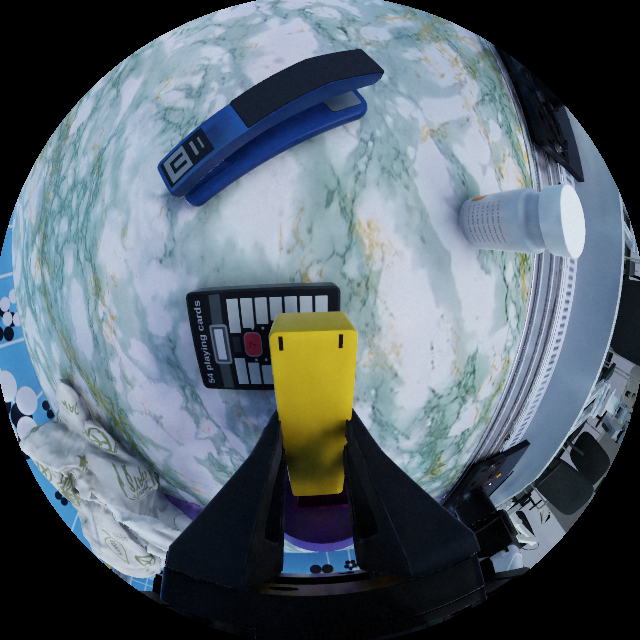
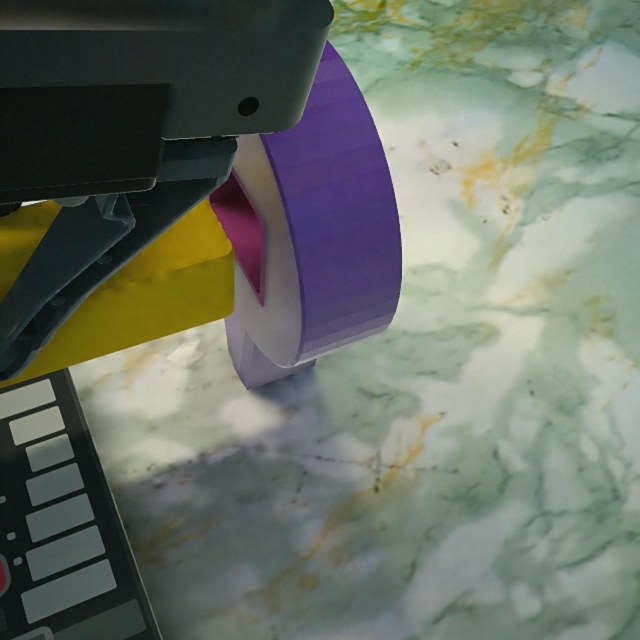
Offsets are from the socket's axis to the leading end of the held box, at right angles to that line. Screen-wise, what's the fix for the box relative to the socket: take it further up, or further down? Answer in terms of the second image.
Take it further up on the screen.
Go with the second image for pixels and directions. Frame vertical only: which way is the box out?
Toward the bottom
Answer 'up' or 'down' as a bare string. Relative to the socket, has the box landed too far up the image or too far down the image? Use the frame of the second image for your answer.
down
